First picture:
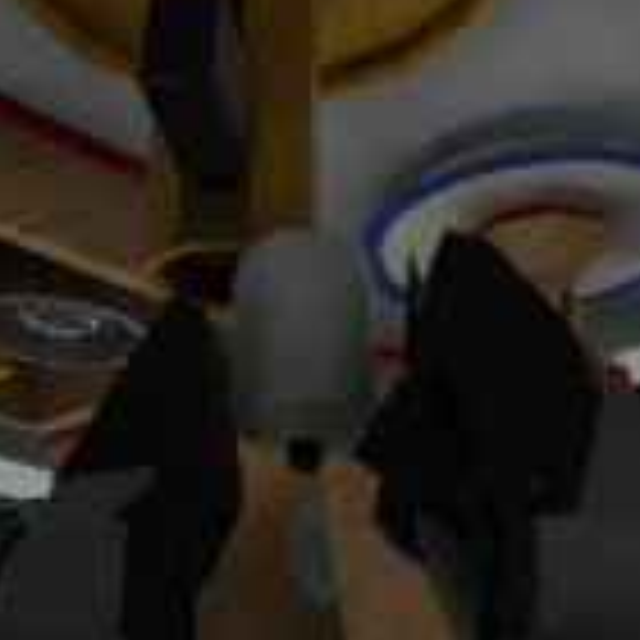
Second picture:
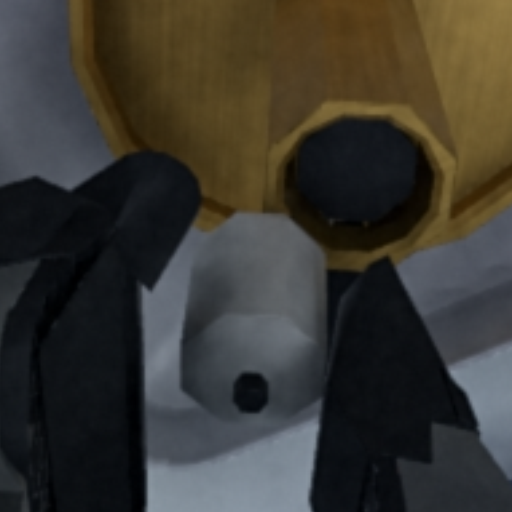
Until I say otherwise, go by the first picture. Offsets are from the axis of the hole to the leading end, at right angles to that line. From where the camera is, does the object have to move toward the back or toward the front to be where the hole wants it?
back
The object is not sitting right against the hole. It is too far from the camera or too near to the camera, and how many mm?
Too near to the camera, by 11.4 mm.
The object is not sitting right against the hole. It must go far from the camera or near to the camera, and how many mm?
Far from the camera, by 11.4 mm.
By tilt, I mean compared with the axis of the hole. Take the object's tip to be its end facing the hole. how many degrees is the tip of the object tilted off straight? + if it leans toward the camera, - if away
-4.9°
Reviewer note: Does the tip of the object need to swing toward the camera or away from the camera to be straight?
The tip needs to swing 4.9° toward the camera.
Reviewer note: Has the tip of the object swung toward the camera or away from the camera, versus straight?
The tip has swung 4.9° away from the camera.
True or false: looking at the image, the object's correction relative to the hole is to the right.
False
